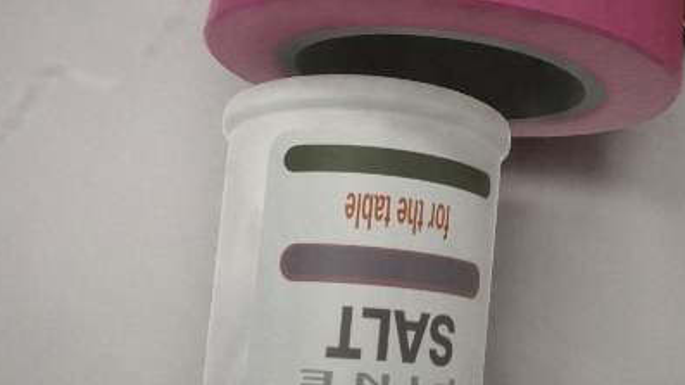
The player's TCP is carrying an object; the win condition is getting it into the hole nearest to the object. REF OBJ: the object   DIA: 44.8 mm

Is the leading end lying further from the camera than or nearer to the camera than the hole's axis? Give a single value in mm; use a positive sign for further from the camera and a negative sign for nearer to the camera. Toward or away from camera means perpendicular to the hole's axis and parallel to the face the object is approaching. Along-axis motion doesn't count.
4
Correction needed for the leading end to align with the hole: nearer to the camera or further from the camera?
Nearer
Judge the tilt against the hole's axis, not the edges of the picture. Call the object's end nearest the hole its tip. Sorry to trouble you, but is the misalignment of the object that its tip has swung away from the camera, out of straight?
Yes
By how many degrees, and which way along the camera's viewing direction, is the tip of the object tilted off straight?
4.6° away from the camera
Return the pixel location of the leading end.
(369, 120)
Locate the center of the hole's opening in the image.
(438, 83)
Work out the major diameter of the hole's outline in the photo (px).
293 px
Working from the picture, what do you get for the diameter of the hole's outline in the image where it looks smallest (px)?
78 px
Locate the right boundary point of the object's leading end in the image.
(509, 132)
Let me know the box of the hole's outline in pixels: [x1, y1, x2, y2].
[294, 34, 584, 119]
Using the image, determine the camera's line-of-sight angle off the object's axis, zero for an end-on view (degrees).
73.2 deg
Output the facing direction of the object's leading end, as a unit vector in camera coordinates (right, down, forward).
[0.07, -0.91, 0.42]
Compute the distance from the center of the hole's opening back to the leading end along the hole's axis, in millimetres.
6 mm
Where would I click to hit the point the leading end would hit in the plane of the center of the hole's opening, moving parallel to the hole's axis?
(375, 81)
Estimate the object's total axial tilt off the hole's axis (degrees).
5.2 deg
